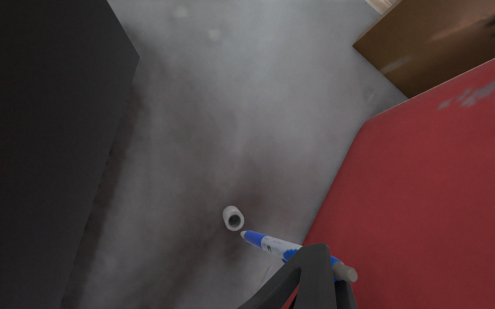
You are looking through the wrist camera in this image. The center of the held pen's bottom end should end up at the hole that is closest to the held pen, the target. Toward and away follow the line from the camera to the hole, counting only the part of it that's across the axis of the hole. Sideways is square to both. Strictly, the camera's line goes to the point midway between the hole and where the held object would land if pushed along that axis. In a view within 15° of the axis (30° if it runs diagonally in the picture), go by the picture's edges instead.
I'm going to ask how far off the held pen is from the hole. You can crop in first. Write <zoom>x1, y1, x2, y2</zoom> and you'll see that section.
<zoom>170, 180, 270, 280</zoom>
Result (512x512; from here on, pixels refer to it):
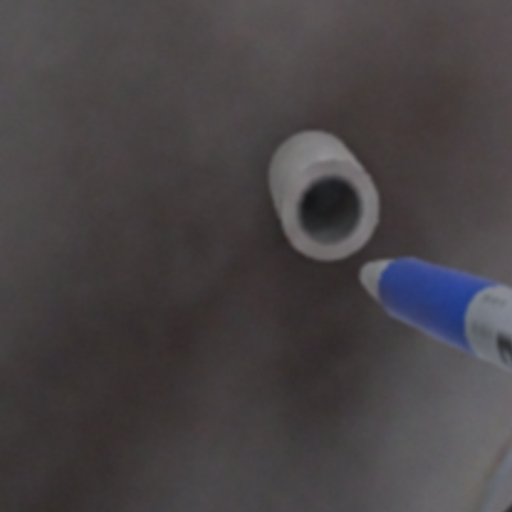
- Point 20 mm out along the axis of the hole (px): [342, 232]
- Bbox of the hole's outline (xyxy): [300, 179, 359, 240]
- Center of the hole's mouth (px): [330, 209]
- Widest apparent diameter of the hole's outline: 62 px
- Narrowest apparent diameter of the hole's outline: 58 px
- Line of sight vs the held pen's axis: 18°
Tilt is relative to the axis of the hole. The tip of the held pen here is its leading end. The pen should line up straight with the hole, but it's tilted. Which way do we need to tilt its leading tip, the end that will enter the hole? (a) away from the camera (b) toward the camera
b
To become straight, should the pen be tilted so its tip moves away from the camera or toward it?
It should be tilted so its tip moves toward the camera.
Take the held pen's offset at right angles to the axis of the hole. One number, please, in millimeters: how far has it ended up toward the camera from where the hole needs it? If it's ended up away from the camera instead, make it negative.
-8.2 mm
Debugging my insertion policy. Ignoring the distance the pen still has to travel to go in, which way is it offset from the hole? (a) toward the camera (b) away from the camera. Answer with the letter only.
b
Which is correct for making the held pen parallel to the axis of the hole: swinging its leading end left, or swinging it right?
Right
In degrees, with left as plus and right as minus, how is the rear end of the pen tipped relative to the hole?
-11°
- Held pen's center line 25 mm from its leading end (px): [412, 291]
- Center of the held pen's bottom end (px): [370, 274]
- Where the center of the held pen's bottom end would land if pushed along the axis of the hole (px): [351, 240]
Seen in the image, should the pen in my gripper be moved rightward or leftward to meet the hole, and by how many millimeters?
Leftward, 0.9 mm
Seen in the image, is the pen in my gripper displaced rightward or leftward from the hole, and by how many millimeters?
Rightward, 0.9 mm
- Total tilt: 12°
